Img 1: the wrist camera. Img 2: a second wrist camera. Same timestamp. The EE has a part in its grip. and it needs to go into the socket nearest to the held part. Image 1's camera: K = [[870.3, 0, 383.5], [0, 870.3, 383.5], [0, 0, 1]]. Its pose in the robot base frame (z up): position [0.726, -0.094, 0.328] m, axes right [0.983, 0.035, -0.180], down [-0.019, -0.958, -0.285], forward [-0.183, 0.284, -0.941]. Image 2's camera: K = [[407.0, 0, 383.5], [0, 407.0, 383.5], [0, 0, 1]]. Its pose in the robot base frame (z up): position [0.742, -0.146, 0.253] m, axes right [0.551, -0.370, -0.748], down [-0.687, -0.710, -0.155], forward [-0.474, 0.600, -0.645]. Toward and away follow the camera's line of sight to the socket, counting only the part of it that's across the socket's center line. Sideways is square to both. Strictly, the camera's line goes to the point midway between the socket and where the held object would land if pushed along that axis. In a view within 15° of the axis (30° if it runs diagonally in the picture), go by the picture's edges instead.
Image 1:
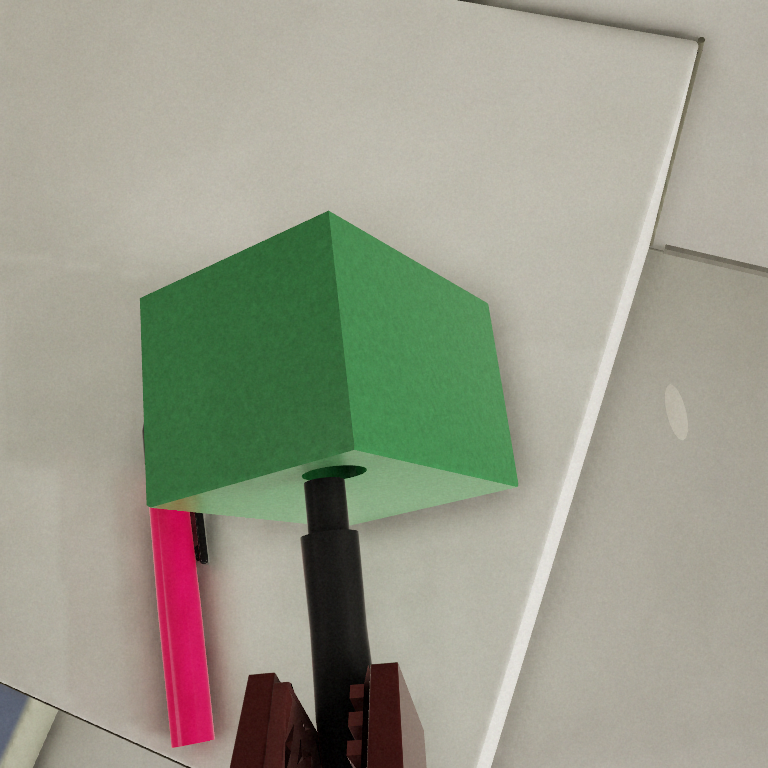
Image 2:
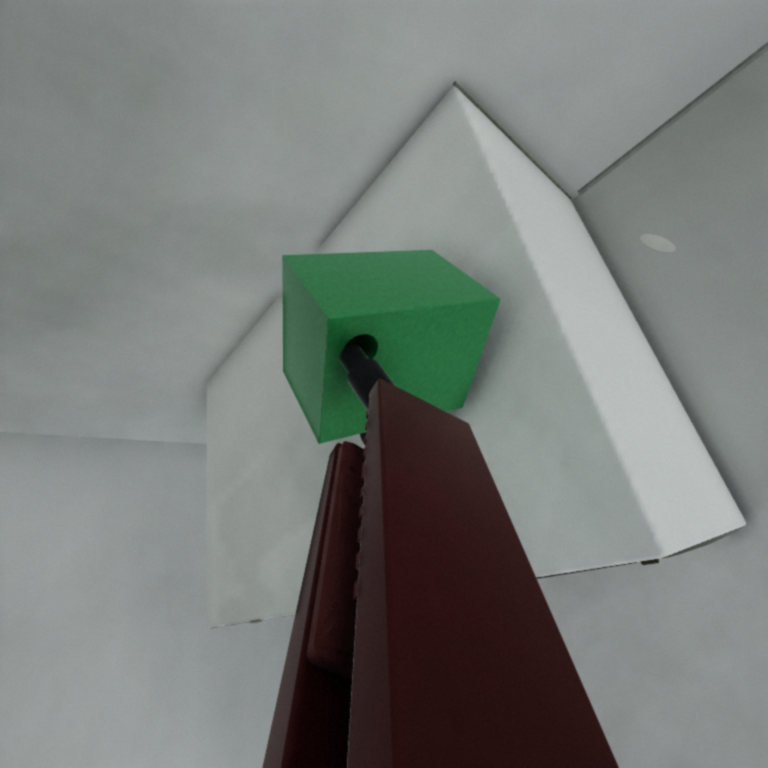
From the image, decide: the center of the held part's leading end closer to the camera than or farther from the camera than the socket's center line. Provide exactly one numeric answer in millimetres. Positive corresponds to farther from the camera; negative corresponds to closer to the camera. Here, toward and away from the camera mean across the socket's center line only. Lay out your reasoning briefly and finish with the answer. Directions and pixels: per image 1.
Image 1: leading end at (324, 482), socket at (334, 473)
Image 2: leading end at (350, 355), socket at (360, 351)
Let g be the gap along the axis, d the offset away from image 1's camera, and s the offset to the right in image 1
s ≈ -1.9 mm
In image 1 it looks 1.3 mm out along the axis: 0.98 g + 0.22 d = 1.3
In image 2 it looks -0.6 mm out along the axis: 0.68 g + 0.7 d - 0.22 s = -0.6
Solving: g = 2.1 mm, d = -3.5 mm
So: -3.5
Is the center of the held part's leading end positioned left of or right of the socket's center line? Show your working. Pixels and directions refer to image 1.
Leading end at (324, 482), socket at (334, 473)
Gap along the axis ≈ 2.1 mm
Pushed straight in, it lands at (323, 470)
Its miss has a component of 10.9 px left
Scale that way ≈ 5.85 px/mm
Offset = 10.9 / 5.85 = 1.9 mm
So: left
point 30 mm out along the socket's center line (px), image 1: (352, 653)
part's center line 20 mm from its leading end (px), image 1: (336, 603)
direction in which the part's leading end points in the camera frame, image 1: [-0.12, -0.94, 0.32]
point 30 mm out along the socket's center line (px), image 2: (411, 419)
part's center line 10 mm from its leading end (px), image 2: (365, 376)
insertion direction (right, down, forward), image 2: [-0.45, -0.60, 0.67]
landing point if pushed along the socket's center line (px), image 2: (348, 351)
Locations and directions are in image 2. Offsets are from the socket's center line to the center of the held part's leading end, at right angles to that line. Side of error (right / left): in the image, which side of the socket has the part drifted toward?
Left
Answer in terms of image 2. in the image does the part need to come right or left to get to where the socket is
right
